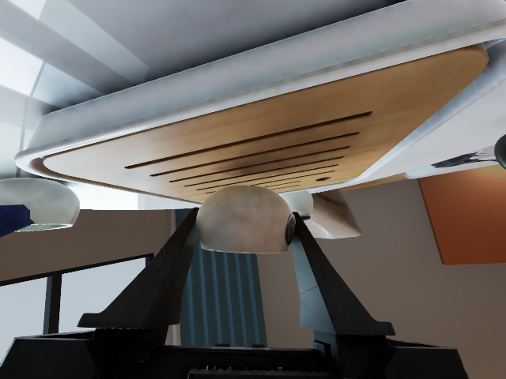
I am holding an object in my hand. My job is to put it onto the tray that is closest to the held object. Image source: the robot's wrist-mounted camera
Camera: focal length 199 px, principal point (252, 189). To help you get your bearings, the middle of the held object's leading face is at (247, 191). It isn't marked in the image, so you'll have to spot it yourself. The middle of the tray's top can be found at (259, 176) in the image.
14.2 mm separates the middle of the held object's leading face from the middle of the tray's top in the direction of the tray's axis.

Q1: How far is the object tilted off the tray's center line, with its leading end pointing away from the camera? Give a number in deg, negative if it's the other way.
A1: 1
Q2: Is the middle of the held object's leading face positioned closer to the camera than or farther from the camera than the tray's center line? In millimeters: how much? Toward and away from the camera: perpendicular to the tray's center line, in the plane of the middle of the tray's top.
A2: Unclear from this view: probably between 21 mm closer and 7 mm closer. I'd look again from closer, or from another side.
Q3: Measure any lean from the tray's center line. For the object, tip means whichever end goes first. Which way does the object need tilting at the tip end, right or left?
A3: Left
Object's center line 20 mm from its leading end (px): (245, 218)
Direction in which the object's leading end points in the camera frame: [0.04, -0.98, 0.22]
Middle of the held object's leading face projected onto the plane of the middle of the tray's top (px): (244, 172)
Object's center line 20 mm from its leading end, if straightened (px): (250, 218)
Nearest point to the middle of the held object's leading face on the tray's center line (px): (261, 193)
